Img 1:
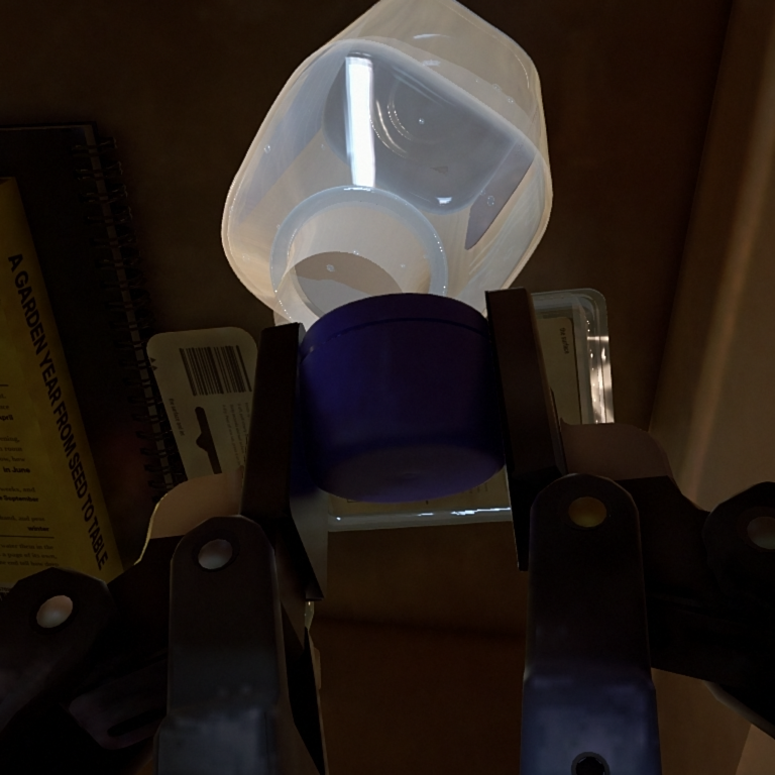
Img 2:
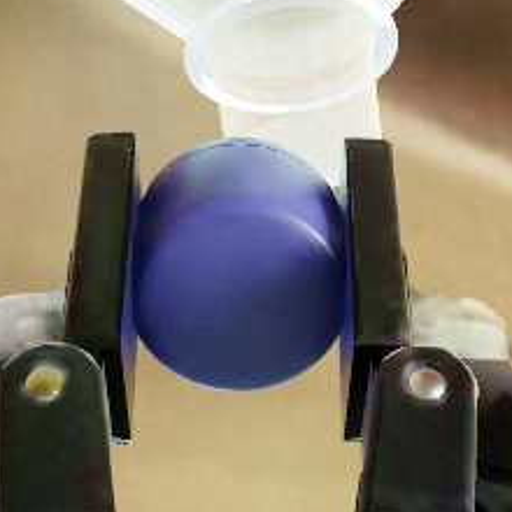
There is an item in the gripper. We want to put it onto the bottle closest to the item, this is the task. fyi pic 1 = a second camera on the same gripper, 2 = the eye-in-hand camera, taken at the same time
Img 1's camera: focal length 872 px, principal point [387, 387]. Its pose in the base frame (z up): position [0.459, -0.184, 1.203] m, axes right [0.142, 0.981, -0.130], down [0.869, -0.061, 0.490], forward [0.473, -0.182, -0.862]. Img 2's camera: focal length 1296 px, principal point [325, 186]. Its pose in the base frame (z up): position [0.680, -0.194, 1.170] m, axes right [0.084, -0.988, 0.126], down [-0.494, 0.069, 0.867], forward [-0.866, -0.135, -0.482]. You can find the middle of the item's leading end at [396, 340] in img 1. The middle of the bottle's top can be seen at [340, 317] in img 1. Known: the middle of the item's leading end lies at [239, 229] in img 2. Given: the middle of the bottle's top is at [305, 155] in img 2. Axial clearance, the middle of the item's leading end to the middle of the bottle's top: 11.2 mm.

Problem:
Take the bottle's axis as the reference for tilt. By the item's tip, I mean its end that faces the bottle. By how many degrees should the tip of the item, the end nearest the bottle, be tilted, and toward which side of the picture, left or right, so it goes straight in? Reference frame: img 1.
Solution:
21° to the right
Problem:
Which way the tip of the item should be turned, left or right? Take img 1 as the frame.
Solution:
It should be turned to the right.
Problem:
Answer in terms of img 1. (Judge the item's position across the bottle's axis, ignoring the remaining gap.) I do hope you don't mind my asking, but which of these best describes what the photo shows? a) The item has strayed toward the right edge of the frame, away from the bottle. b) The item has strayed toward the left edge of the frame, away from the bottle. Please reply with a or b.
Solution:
a
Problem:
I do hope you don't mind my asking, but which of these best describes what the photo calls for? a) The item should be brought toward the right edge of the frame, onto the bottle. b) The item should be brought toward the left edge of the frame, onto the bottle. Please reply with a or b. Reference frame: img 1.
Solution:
b
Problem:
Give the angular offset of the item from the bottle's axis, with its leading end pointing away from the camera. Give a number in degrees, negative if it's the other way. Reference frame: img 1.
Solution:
-32
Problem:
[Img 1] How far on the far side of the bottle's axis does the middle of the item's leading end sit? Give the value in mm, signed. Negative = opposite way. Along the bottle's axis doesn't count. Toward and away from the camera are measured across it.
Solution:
-5.2
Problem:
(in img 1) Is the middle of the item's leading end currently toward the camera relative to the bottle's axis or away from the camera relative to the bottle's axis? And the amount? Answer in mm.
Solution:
Toward, 5.2 mm
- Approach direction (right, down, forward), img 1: [0.13, -0.49, 0.86]
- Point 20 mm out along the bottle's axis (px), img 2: [322, 276]
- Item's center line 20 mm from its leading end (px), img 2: [239, 295]
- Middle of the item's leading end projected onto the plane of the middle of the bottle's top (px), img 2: [232, 161]
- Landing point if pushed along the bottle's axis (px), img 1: [404, 309]
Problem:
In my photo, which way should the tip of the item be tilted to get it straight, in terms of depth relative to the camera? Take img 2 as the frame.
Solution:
Toward the camera
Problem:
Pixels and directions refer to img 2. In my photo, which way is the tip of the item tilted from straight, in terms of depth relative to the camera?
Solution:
Away from the camera
